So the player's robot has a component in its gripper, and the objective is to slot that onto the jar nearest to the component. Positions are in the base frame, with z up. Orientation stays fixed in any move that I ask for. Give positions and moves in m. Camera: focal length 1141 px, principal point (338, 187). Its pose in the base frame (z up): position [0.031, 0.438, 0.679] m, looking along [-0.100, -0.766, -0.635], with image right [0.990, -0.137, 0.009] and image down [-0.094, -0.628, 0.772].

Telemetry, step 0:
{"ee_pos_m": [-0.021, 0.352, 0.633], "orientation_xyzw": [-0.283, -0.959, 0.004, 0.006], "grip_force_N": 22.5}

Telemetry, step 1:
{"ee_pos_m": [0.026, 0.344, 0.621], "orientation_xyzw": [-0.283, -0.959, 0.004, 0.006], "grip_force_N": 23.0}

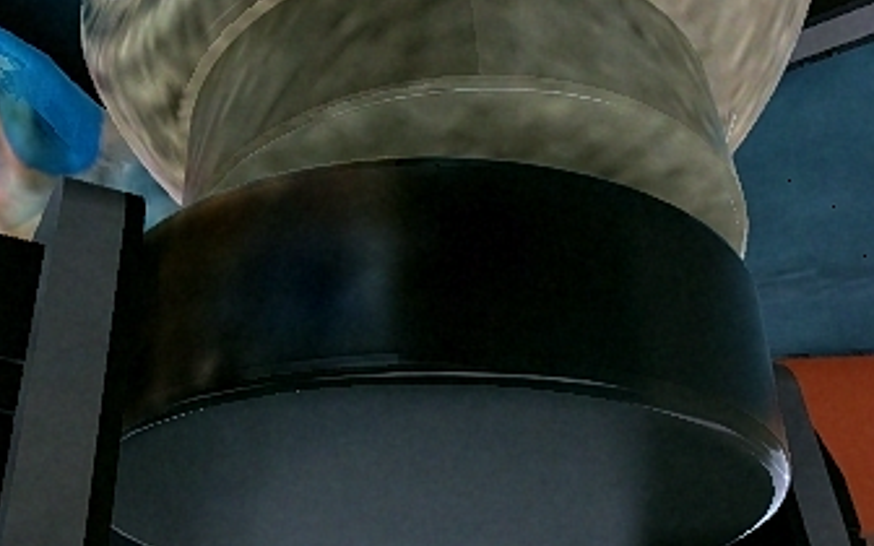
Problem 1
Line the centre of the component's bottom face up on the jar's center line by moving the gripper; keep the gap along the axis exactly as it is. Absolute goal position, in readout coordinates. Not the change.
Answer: [0.030, 0.345, 0.621]
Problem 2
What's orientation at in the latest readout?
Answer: [-0.283, -0.959, 0.004, 0.006]
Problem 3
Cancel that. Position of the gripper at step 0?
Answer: [-0.021, 0.352, 0.633]
